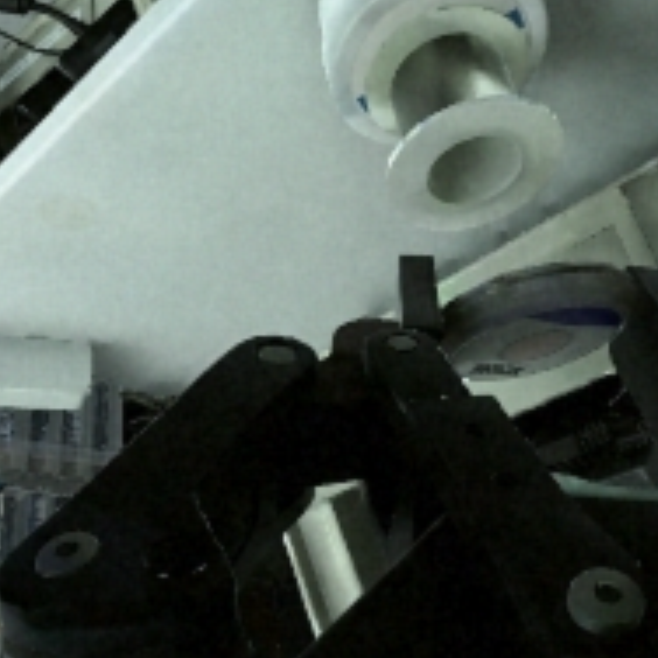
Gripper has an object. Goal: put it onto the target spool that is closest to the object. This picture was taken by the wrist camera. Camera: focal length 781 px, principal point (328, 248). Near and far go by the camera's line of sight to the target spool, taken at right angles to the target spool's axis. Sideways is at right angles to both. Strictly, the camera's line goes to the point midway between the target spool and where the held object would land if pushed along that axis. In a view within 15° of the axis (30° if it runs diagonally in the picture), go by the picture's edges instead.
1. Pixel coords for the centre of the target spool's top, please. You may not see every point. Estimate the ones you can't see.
(475, 172)
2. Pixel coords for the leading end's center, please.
(518, 296)
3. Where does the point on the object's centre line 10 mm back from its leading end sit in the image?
(533, 340)
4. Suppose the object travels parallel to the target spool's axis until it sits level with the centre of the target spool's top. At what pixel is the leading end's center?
(476, 172)
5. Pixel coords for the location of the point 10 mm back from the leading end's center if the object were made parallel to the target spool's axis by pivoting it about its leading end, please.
(532, 338)
